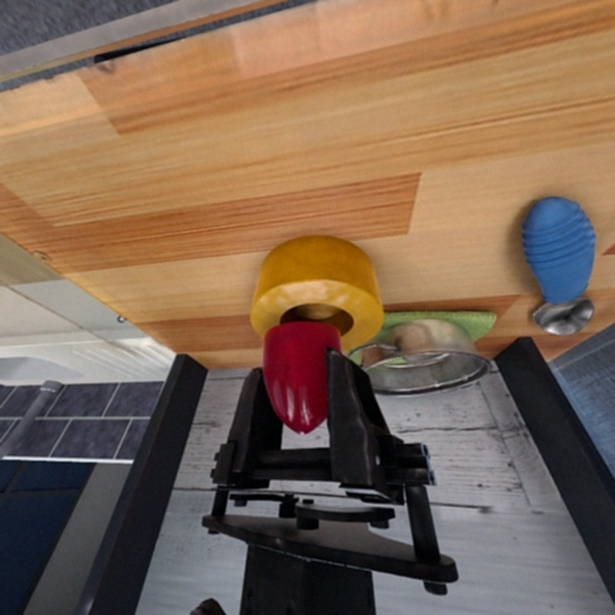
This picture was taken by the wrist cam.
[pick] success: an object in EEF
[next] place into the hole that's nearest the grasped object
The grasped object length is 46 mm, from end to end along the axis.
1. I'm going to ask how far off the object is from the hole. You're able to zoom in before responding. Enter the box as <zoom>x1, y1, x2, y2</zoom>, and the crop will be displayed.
<zoom>160, 290, 400, 530</zoom>
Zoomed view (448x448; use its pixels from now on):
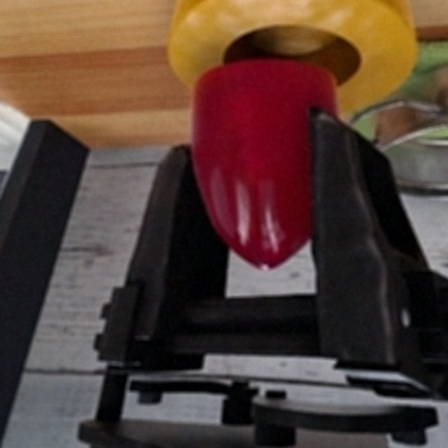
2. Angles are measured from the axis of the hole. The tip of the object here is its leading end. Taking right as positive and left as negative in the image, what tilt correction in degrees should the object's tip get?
5°
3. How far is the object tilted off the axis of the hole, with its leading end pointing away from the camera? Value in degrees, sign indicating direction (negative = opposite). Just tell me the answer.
-7
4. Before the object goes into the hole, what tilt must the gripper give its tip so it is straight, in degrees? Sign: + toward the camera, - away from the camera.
-7°
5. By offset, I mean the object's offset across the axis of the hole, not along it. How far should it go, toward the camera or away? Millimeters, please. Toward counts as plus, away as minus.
-3.3 mm
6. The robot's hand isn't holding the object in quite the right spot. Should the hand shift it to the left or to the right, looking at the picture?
It should shift it to the right.
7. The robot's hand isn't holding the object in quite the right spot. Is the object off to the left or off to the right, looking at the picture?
It's off to the left.
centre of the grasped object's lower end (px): (263, 89)
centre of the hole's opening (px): (291, 67)
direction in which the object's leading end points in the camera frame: [-0.06, -0.87, 0.49]
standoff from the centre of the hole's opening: 10.0 mm
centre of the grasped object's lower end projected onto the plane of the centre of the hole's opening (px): (265, 60)
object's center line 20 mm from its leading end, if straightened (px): (260, 156)
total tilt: 9 degrees
